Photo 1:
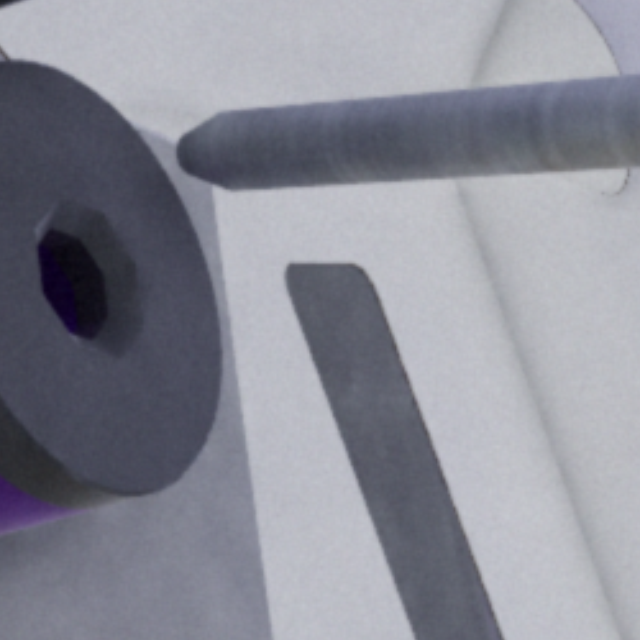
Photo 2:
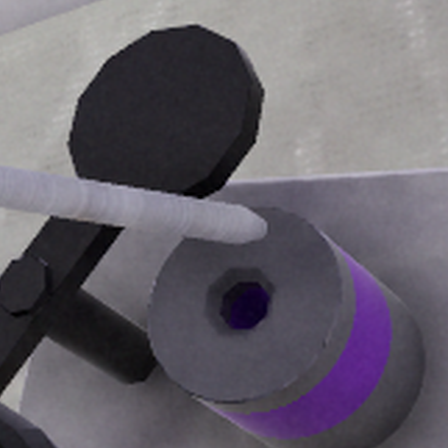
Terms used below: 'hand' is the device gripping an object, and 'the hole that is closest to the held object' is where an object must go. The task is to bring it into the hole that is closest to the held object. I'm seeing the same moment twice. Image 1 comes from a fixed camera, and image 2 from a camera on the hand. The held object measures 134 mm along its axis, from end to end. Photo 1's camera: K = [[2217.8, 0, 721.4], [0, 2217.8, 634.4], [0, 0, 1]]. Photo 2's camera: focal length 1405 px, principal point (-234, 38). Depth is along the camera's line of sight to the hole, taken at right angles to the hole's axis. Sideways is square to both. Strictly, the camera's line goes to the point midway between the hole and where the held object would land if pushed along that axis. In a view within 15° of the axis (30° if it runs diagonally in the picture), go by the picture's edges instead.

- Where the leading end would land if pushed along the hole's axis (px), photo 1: (122, 176)
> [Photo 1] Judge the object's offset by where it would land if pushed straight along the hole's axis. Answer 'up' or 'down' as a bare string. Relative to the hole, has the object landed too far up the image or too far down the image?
up
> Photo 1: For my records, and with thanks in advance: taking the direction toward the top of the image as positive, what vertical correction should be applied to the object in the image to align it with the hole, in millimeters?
-5.4 mm
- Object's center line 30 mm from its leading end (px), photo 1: (544, 127)
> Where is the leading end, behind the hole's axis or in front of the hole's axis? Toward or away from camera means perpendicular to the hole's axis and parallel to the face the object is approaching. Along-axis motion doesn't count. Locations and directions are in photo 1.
Behind
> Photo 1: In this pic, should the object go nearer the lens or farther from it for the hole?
Nearer
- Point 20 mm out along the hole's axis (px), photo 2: (156, 240)
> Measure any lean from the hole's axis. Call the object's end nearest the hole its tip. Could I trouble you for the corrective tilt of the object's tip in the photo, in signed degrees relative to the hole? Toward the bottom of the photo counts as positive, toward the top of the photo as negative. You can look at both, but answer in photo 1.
+9.6°
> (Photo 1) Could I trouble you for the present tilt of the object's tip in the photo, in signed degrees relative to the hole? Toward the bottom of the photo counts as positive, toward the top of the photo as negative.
-9.6°
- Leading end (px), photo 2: (260, 228)
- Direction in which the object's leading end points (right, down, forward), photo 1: [-0.81, -0.08, 0.58]
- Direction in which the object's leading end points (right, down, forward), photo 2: [0.88, 0.18, 0.45]
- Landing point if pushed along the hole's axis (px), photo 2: (280, 245)
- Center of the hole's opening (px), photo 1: (90, 278)
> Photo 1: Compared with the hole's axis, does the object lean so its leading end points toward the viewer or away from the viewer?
Away
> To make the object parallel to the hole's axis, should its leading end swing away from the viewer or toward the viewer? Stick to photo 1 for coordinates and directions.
Toward
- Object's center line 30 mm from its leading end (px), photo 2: (82, 199)
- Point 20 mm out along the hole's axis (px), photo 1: (361, 192)
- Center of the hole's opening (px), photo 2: (238, 301)
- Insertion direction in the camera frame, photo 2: [0.69, 0.48, 0.53]
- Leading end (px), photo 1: (189, 154)
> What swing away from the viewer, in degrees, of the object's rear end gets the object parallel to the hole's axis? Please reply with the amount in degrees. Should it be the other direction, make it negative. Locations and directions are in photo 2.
-1.5
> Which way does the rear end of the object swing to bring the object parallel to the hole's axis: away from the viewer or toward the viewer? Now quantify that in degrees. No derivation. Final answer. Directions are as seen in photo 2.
Toward, 1.5 deg
